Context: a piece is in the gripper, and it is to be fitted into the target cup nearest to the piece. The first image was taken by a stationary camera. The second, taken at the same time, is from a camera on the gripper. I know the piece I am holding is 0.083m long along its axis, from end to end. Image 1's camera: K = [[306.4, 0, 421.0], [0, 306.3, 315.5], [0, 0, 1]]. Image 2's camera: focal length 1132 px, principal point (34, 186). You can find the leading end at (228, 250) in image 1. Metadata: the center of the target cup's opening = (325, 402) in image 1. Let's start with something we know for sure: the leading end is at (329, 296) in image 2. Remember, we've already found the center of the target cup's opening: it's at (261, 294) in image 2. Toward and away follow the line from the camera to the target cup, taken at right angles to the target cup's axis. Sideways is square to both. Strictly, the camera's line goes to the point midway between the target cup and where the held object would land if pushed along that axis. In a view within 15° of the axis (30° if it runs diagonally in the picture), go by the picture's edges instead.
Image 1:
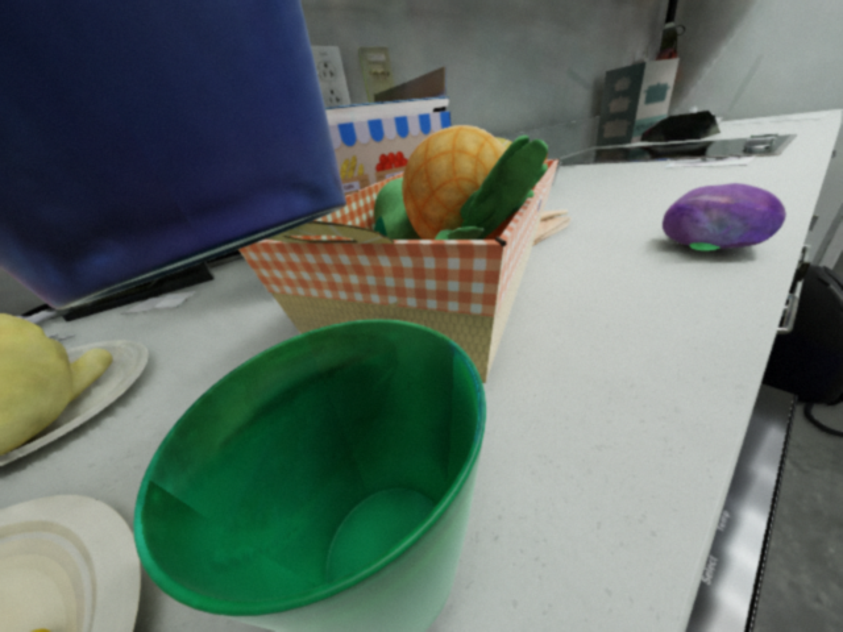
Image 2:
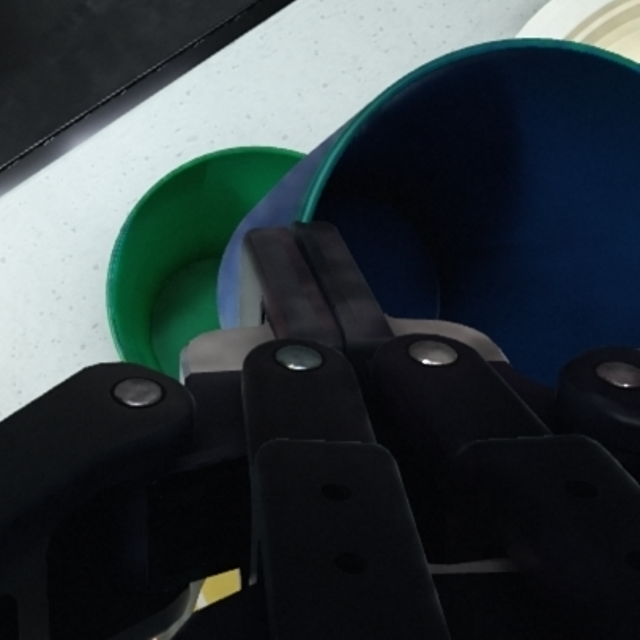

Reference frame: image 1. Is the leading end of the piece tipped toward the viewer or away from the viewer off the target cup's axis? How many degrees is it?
12 degrees toward
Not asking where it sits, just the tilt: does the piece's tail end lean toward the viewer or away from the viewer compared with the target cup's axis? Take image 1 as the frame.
Away
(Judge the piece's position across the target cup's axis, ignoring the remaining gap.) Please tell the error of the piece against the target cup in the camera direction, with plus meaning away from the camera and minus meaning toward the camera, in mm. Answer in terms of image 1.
+9.1 mm
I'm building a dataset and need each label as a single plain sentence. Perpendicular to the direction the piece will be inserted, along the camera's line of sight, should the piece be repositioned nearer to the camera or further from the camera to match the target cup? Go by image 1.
It should be repositioned nearer to the camera.
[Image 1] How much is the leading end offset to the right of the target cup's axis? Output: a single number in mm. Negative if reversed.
-5.2
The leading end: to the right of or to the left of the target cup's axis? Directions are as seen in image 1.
Left
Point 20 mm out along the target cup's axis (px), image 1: (297, 336)
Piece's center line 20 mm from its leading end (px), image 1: (165, 143)
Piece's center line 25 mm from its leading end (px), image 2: (379, 297)
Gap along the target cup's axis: 39.3 mm
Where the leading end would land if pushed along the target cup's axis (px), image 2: (297, 318)
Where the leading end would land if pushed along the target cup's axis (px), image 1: (296, 392)
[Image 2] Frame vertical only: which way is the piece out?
Toward the bottom
